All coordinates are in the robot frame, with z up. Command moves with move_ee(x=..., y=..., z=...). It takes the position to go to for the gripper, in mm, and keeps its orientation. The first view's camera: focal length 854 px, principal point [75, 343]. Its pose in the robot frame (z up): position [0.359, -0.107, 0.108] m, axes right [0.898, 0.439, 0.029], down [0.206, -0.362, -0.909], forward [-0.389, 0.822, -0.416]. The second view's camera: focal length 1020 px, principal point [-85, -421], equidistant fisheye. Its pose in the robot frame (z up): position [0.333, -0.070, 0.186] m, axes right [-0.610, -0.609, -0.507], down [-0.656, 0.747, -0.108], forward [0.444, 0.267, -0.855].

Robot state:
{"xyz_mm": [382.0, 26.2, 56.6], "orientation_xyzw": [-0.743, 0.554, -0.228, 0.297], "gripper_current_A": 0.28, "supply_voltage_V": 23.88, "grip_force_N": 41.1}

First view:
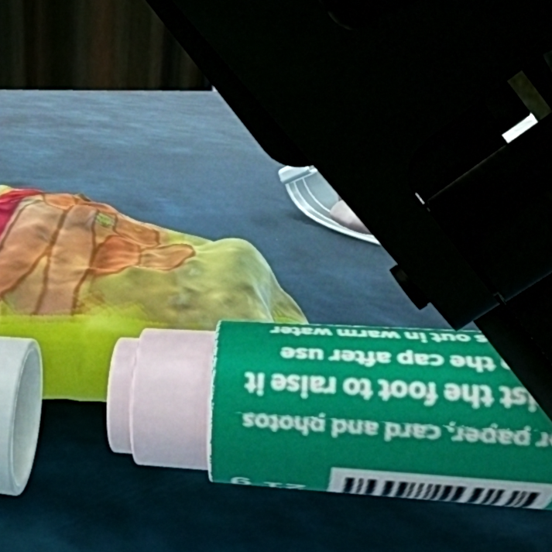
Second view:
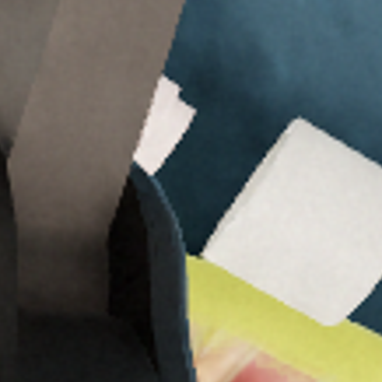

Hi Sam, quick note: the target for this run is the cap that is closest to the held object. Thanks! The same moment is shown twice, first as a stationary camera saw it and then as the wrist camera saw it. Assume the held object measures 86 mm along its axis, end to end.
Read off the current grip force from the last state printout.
41.1 N
